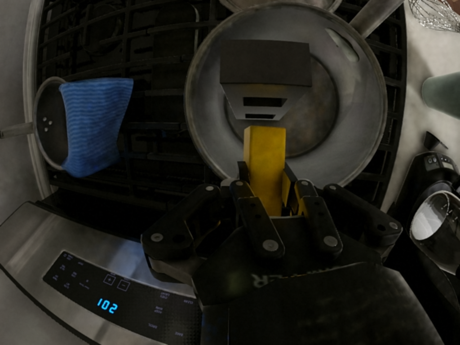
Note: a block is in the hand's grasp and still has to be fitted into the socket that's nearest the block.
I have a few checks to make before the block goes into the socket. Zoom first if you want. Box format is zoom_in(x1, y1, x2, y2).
zoom_in(190, 50, 360, 220)
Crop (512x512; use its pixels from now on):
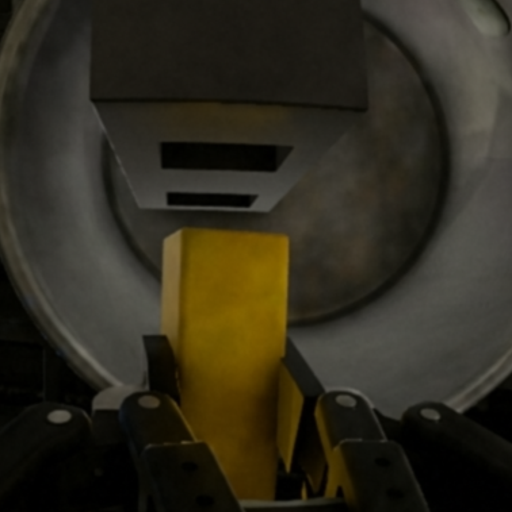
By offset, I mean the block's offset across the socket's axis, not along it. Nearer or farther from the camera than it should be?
farther
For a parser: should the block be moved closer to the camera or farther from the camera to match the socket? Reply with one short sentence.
It should be moved closer to the camera.
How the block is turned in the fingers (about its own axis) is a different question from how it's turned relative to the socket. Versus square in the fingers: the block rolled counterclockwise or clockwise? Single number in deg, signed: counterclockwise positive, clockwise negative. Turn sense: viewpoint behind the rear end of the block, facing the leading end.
-4.4
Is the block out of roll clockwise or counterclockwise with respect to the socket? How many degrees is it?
11.3 degrees clockwise
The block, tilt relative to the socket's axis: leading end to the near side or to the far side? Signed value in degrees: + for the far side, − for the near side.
0.8
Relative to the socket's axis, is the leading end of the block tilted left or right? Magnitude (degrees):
0.6 degrees right
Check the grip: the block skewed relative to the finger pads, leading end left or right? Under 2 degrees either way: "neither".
neither
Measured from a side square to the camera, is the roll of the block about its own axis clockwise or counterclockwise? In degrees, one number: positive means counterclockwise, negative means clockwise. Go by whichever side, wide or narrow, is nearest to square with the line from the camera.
-14.9
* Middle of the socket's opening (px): (222, 157)
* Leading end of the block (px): (222, 235)
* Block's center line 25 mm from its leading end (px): (220, 328)
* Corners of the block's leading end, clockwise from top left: (162, 238), (181, 226), (289, 234), (256, 243)
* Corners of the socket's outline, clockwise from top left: (156, 141), (295, 146), (275, 172), (161, 169)
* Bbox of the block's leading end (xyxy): [162, 226, 289, 243]
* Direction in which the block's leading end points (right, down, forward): [0.03, -0.99, -0.10]
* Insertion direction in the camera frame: [0.02, -0.99, -0.11]
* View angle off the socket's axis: 76.8 degrees
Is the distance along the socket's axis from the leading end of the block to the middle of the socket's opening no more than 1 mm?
No
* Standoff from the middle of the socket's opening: 20 mm
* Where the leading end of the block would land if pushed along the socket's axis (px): (223, 164)
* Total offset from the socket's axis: 8 mm
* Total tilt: 1.0 degrees
